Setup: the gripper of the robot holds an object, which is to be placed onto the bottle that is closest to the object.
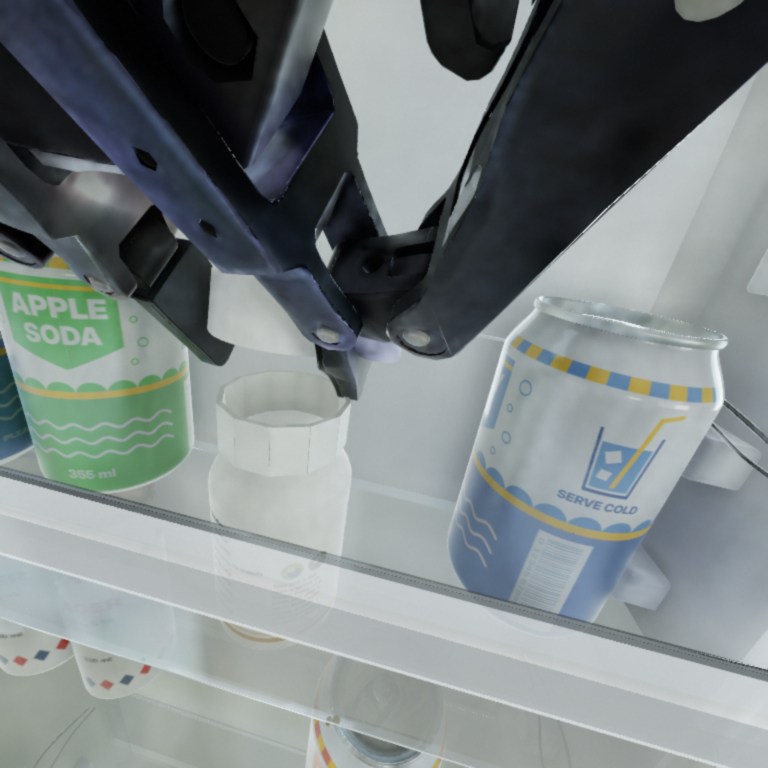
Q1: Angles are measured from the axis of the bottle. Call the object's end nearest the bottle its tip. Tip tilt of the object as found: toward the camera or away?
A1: As found, the tip is tilted 6° toward the camera.
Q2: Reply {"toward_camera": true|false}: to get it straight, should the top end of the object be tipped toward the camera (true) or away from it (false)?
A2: {"toward_camera": true}
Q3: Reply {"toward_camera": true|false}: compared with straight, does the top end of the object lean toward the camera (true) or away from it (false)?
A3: {"toward_camera": false}
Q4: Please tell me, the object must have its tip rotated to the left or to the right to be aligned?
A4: To the right.
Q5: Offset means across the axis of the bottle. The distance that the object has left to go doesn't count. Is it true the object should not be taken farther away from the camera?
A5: Yes
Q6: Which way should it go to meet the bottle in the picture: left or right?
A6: Right
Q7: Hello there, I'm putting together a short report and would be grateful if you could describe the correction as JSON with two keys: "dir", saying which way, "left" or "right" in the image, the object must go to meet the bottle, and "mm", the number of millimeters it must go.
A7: {"dir": "right", "mm": 1}
